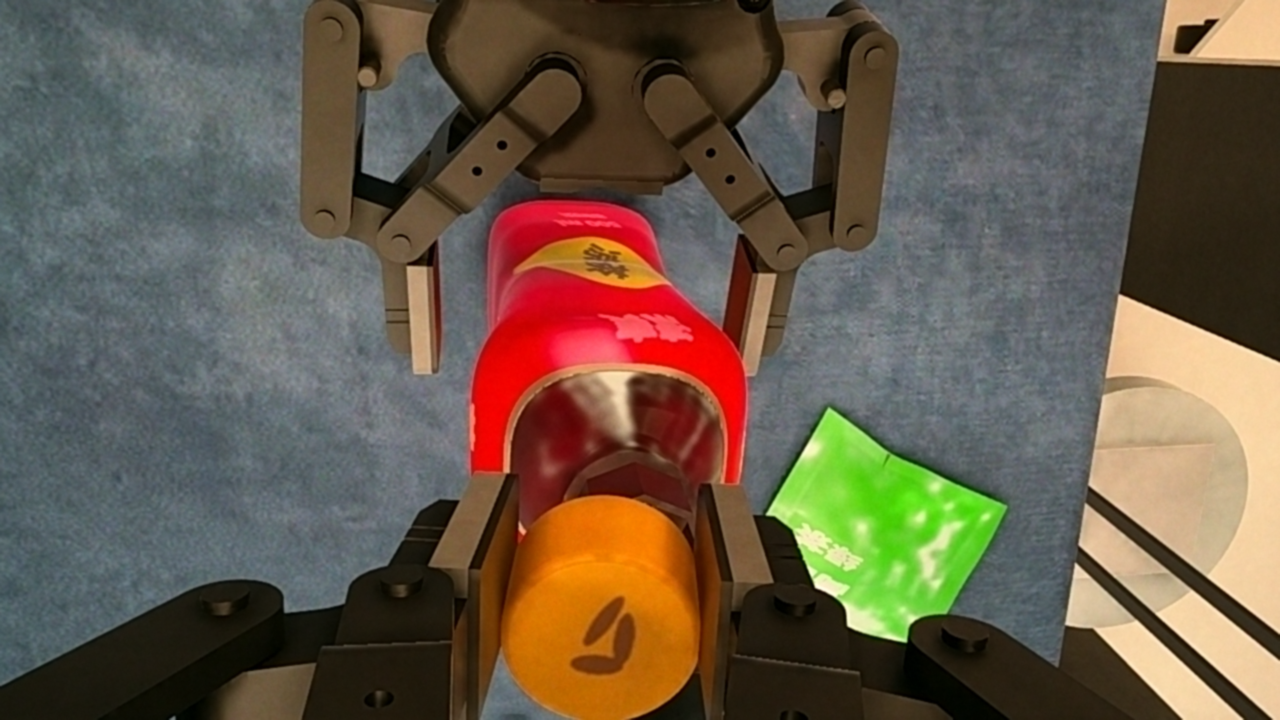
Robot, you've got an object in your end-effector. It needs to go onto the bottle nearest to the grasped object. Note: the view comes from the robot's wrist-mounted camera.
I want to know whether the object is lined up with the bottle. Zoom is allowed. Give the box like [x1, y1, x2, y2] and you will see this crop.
[370, 320, 770, 720]
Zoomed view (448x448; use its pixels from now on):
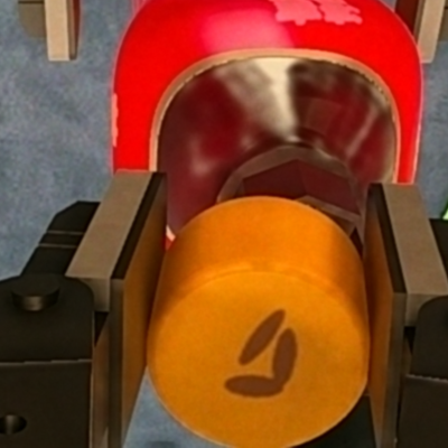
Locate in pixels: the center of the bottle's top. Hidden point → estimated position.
(302, 267)
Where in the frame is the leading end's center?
(262, 288)
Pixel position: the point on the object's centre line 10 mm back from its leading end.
(260, 327)
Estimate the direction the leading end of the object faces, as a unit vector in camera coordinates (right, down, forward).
[-0.01, -0.34, 0.94]
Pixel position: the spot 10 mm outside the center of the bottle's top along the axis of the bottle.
(310, 300)
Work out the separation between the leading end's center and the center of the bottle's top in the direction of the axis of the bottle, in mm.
12.9 mm
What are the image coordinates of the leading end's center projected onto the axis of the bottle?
(313, 310)
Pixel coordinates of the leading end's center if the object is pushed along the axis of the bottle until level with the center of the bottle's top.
(254, 245)
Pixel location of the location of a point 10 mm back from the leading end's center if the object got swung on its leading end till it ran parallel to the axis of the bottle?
(268, 325)
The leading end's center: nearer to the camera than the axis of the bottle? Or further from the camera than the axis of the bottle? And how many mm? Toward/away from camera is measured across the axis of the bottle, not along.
nearer, 5.7 mm
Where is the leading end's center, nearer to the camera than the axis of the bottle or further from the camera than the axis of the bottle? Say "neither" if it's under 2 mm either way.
nearer
